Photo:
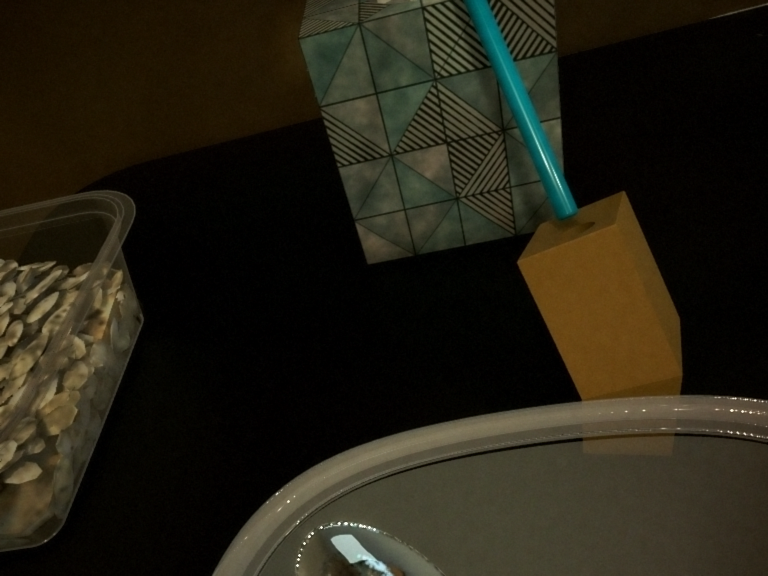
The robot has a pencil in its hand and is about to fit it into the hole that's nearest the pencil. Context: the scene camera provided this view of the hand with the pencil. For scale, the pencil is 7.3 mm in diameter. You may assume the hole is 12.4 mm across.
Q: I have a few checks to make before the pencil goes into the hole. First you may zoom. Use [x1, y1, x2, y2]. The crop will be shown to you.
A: [510, 120, 630, 240]
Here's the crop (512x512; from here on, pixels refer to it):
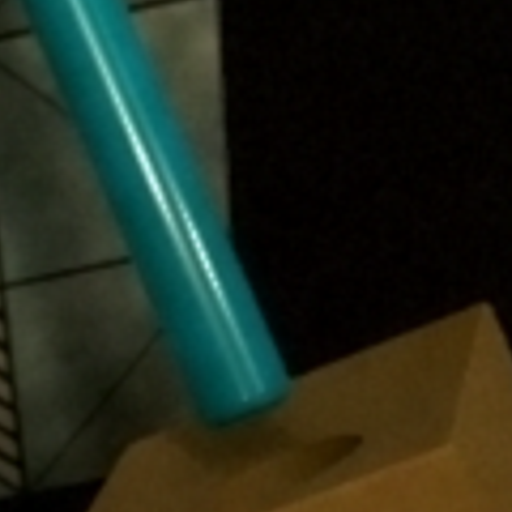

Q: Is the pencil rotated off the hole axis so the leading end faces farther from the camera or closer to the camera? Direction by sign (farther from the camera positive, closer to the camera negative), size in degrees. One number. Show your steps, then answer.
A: If it were straight, the pencil would be seen about 79° from end-on
It's seen about 97° from end-on
Its tail end leans 97 - 79 = 18° farther from the camera, so its leading end points closer to the camera
So: -18

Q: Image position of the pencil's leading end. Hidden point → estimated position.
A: (252, 417)

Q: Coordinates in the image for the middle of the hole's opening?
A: (285, 470)

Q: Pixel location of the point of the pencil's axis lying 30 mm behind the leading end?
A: (103, 74)

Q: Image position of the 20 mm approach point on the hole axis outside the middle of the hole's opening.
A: (179, 236)

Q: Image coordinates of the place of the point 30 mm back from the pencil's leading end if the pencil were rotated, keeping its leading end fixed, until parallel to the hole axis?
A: (93, 66)

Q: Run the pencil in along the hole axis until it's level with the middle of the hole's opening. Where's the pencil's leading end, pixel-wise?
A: (273, 465)
